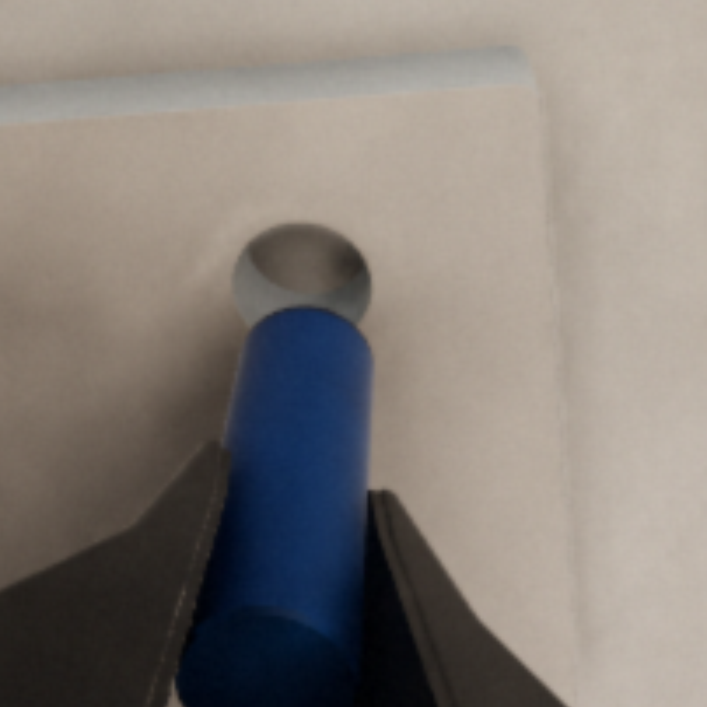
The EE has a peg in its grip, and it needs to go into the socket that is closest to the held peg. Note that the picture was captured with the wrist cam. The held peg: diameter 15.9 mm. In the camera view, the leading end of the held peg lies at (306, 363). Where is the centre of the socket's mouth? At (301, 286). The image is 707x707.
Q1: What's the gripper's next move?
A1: Shift the peg 1.8 mm to the left and 3.7 mm toward the viewer. Then push it straight in.
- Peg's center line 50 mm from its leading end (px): (266, 684)
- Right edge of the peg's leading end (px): (373, 372)
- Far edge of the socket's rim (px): (293, 347)
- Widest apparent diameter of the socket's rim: 139 px
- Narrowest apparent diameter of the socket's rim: 123 px
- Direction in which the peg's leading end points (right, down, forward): [0.07, -0.32, 0.94]
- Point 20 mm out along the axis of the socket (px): (289, 373)
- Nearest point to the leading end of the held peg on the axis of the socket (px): (295, 333)
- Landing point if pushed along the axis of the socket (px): (312, 315)
